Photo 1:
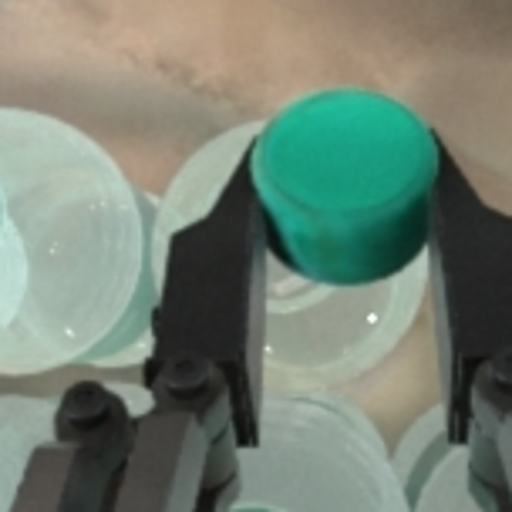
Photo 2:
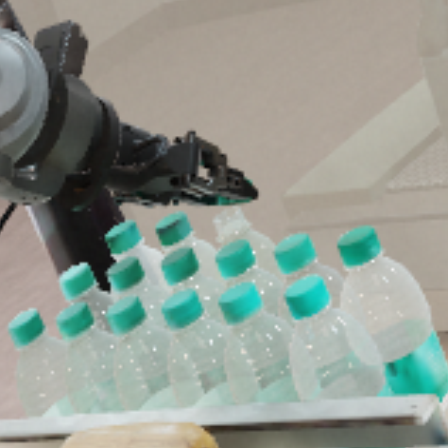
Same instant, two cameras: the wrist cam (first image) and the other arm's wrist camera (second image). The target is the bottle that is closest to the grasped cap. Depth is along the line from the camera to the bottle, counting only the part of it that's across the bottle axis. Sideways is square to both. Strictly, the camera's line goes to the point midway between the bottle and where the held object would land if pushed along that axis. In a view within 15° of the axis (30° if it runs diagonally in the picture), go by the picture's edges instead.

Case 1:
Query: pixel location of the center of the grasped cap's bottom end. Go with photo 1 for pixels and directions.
(346,215)
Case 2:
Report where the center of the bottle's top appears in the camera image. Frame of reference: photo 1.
(272,223)
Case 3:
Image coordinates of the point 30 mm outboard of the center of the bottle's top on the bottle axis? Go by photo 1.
(260,200)
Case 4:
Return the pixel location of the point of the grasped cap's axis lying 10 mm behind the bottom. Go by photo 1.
(344,179)
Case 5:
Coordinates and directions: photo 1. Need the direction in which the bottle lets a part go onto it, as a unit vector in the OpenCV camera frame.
[0.10, 0.14, 0.99]
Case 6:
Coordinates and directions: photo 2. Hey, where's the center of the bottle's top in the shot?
(226,214)
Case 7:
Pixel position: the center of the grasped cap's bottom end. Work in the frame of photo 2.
(235,202)
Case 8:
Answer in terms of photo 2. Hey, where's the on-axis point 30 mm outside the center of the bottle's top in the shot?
(214,181)
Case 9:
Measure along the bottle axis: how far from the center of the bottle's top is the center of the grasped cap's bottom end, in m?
0.0087 m
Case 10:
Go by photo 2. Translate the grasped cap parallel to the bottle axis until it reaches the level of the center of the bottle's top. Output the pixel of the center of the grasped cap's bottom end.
(238,211)
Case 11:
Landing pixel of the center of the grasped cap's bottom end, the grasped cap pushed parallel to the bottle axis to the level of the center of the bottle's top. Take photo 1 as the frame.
(345,220)
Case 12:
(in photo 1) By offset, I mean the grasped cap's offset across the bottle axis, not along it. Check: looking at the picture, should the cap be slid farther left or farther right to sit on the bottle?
Farther left
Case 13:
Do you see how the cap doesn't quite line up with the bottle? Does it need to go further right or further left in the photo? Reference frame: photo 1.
It needs to go further left.
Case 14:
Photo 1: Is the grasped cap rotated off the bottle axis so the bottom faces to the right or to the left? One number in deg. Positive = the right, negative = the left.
1.3
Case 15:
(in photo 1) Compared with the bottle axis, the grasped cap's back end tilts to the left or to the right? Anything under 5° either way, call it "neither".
neither
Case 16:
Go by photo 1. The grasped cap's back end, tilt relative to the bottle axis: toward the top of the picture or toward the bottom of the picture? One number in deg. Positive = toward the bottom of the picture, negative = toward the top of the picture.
-30.5
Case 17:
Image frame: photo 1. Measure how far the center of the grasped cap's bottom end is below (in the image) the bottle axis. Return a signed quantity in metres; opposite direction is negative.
-0.0003
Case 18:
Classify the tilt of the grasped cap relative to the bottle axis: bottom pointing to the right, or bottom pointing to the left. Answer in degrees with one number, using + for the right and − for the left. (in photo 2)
-19.6
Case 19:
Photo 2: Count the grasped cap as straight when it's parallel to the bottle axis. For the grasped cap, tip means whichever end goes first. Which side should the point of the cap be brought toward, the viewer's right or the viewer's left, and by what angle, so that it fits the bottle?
The viewer's right, 19.6°
